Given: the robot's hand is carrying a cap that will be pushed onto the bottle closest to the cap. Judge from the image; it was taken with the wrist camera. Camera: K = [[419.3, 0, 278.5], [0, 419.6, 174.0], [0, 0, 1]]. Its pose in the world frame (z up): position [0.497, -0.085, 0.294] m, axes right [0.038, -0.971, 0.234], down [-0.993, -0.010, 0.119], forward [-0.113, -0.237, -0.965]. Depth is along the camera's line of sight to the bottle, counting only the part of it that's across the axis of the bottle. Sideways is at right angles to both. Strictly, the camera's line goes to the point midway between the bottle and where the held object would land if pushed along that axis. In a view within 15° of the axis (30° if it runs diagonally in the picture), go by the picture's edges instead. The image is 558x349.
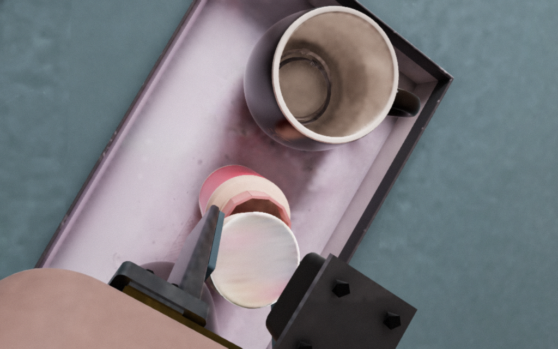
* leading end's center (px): x=244, y=256
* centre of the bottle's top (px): x=257, y=230
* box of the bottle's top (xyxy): [221, 195, 290, 264]
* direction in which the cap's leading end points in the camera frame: [-0.37, 0.11, 0.92]
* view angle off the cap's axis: 18 degrees
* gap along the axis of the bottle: 9.9 mm
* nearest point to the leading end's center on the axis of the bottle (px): x=261, y=235
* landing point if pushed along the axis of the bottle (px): x=241, y=250
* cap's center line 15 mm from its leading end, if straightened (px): x=249, y=267
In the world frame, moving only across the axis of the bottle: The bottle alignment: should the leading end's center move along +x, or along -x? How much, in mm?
+x, 9.9 mm
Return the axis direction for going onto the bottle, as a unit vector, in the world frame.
[0.00, 0.00, -1.00]
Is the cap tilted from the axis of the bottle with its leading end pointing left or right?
left
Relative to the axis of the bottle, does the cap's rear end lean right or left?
right
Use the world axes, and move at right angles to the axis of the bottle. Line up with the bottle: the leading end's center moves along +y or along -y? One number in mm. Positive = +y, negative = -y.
-7.6
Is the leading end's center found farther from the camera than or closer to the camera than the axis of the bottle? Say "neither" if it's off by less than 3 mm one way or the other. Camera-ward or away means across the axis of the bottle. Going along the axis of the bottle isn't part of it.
farther
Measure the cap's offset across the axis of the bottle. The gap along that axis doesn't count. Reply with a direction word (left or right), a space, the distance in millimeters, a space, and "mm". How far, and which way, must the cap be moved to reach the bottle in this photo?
right 11.7 mm
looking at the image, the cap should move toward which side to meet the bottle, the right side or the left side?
the right side
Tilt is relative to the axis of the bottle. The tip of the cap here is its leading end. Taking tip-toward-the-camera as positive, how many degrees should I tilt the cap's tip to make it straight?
7 degrees
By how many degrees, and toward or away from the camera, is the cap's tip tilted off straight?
7 degrees, away from the camera.
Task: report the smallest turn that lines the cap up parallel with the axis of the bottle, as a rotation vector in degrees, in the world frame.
[-8, -13, 0]
